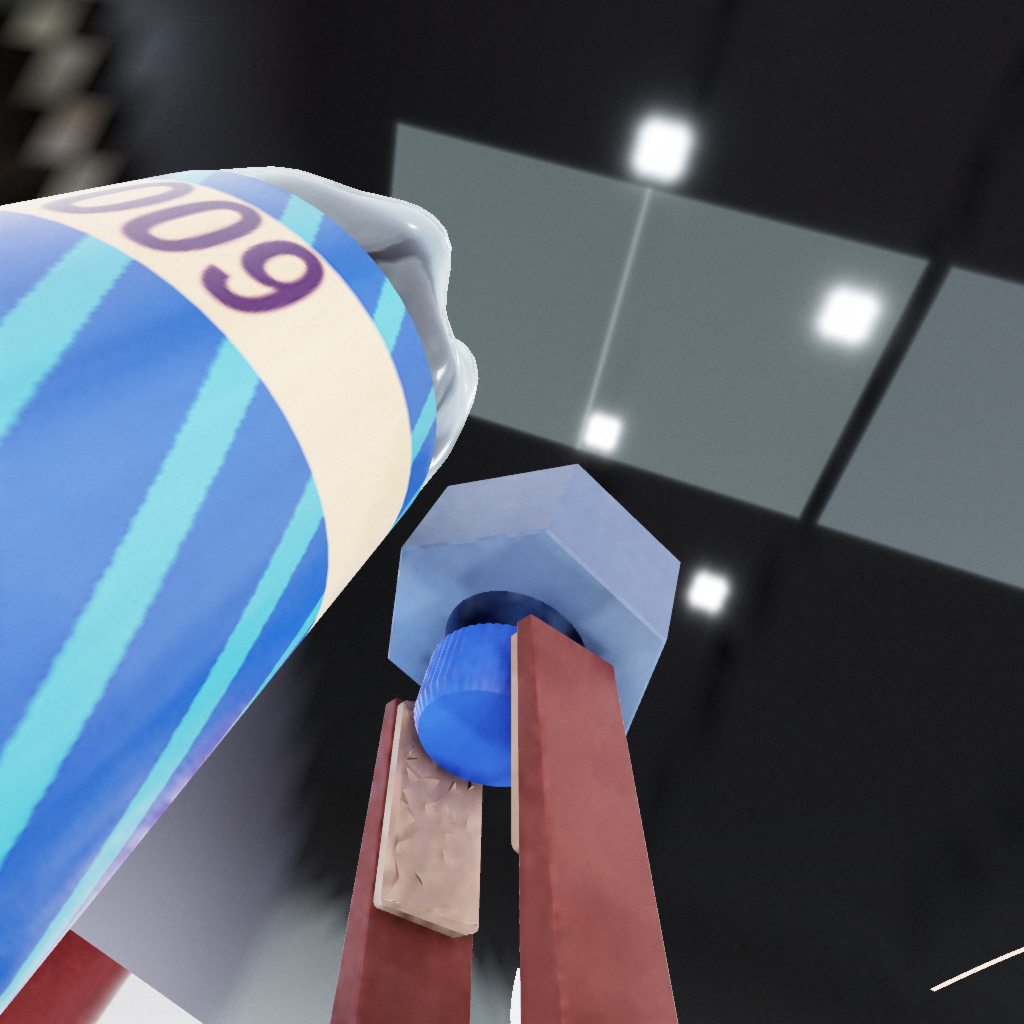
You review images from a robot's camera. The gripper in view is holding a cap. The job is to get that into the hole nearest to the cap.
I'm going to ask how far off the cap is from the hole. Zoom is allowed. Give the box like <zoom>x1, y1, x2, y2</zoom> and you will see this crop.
<zoom>340, 530, 650, 840</zoom>
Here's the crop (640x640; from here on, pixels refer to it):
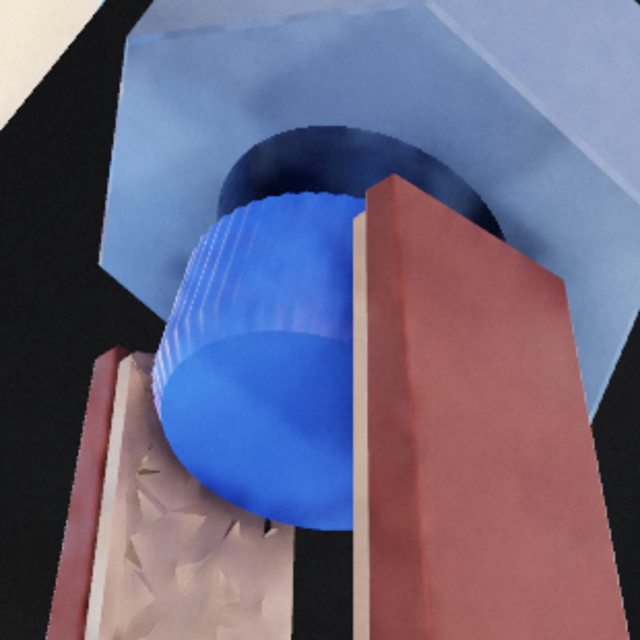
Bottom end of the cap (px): (334, 306)
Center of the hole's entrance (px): (360, 250)
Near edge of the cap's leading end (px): (379, 202)
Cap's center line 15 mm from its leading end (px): (306, 426)
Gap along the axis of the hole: 5.5 mm
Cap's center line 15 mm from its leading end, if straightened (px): (286, 419)
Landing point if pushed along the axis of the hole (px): (350, 269)

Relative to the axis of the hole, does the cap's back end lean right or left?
Right

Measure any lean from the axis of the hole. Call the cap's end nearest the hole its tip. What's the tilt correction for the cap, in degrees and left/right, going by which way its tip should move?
8° right

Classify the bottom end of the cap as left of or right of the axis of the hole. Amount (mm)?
Left, 0.1 mm

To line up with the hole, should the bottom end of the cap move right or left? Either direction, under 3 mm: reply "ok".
ok

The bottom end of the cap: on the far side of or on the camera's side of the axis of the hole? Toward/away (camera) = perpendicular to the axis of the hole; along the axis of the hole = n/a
Far side

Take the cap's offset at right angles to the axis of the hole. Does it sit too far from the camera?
Yes.
